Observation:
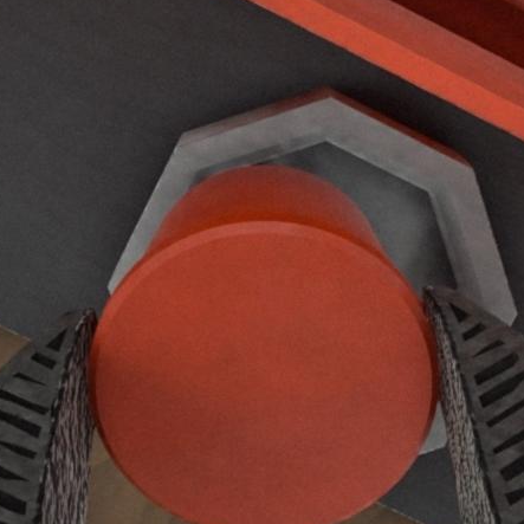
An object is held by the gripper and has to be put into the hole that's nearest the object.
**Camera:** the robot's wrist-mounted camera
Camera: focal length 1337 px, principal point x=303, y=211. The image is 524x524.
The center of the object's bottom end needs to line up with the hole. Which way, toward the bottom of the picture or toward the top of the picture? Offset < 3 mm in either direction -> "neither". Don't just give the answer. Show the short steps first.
Leading end at x=265, y=275, hole at x=312, y=300
Gap along the axis ≈ 5.7 mm
Pushed straight in, it lands at x=265, y=266
Its miss has a component of 34.7 px toward the top of the picture
Scale that way ≈ 6.86 px/mm
Offset = 34.7 / 6.86 = 5.1 mm
Final answer: Down
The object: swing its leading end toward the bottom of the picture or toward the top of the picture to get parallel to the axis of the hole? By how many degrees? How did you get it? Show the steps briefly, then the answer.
Leading end at x=265, y=275
30 mm back along its center line: x=264, y=374
If it were straight, that would be at x=266, y=338
The difference has a component of 37.2 px toward the bottom of the picture
At about 8.32 px/mm, that's 37.2 / 8.32 = 4.5 mm
Its tail end leans asin(4.5 / 30) = 9° that way, so its leading end points toward the top of the picture
Final answer: Down, 9°
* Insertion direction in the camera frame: [-0.03, -0.19, 0.98]
